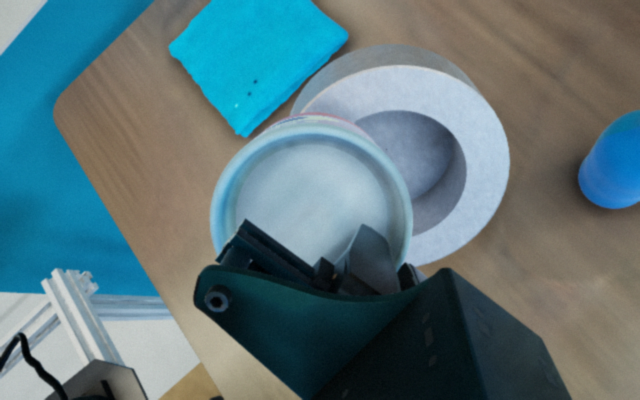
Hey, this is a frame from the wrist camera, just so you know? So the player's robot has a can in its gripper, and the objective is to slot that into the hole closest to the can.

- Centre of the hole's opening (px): x=392, y=179
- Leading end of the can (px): x=314, y=186
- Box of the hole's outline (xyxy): [319, 110, 466, 239]
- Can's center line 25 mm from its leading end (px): x=312, y=201
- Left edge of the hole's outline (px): x=319, y=184
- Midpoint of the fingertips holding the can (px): x=377, y=269
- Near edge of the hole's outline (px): x=391, y=110
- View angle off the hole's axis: 28.5 degrees
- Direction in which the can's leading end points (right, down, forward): [0.01, -0.26, 0.97]
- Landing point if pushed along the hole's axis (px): x=315, y=172

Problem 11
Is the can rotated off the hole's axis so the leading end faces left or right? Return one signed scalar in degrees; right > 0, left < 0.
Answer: -2.6

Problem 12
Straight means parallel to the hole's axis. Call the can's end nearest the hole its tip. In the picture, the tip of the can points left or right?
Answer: left

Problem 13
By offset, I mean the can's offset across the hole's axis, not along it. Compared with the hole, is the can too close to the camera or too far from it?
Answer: Too close

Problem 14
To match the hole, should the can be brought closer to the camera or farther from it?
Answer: Farther

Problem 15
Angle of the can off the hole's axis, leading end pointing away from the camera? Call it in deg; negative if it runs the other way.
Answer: 15.0

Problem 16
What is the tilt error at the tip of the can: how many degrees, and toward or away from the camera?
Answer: 15.0° away from the camera
